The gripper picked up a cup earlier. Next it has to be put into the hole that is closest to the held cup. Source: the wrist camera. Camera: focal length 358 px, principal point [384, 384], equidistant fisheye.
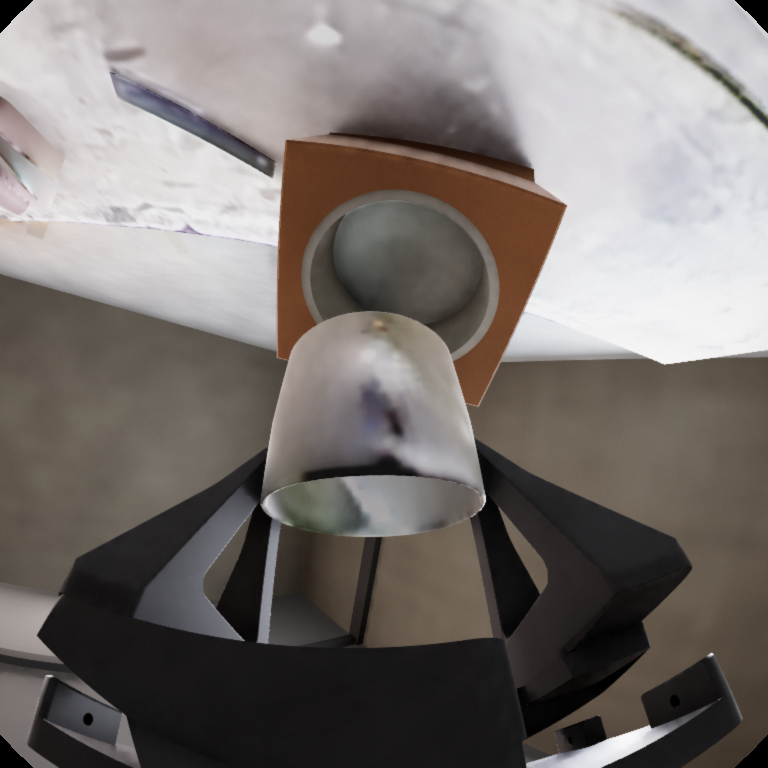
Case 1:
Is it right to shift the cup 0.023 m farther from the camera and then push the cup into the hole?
Not yet. That move goes the wrong way. Swing the cup's back end 14° left and 10° closer to the camera, pivoting on its leading end. Move the cup 0.023 m closer to the camera. Then slide it straight in.
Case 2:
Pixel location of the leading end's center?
[371, 368]
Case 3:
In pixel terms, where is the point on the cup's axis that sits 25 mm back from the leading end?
[372, 430]
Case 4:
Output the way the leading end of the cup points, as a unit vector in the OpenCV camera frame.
[-0.04, -0.81, 0.59]
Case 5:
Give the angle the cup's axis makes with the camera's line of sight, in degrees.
52
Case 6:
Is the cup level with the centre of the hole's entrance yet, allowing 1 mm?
no
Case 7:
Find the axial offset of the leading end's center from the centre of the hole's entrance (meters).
0.020
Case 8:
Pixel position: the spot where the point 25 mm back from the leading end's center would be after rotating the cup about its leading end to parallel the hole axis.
[356, 419]
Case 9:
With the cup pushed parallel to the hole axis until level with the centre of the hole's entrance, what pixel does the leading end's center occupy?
[380, 338]
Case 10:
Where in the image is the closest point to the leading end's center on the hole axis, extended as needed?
[390, 317]
